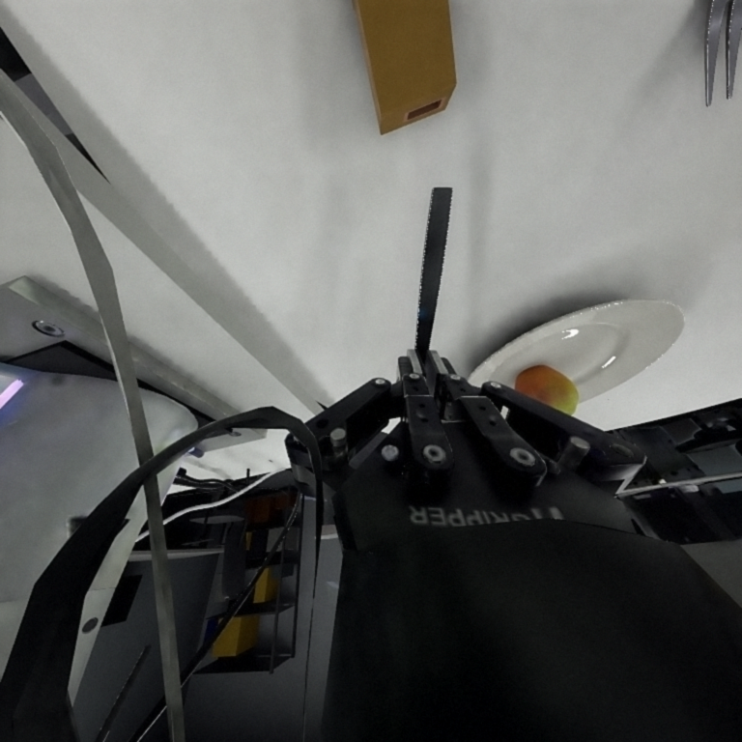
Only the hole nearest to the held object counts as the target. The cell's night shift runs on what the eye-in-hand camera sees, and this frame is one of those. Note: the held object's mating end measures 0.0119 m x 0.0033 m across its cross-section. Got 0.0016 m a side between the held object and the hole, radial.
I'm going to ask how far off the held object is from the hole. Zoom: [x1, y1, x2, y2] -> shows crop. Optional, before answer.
[300, 10, 560, 270]
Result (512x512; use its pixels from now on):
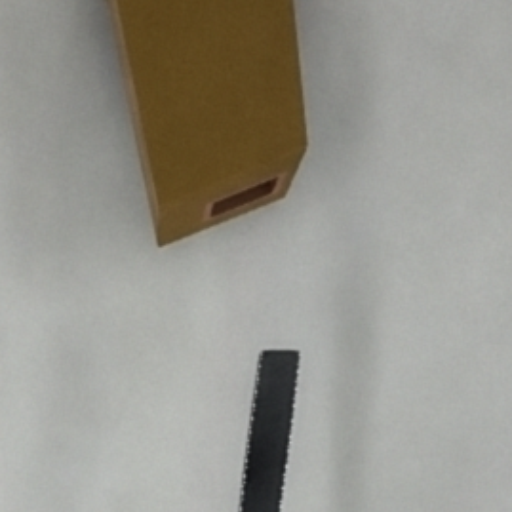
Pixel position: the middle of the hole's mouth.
(243, 198)
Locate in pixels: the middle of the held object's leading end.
(279, 350)
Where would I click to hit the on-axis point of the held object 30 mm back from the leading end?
(263, 481)
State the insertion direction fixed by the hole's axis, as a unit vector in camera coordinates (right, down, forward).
[-0.28, -0.87, -0.40]
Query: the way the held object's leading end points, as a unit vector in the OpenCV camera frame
[0.01, -0.88, -0.48]
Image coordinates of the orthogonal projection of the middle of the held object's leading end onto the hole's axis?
(266, 356)
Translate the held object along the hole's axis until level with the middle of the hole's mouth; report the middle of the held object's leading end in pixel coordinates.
(257, 189)
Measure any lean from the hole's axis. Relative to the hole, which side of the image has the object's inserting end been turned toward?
Right
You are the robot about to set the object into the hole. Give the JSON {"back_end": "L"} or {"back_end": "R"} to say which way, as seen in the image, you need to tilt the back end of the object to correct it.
{"back_end": "R"}
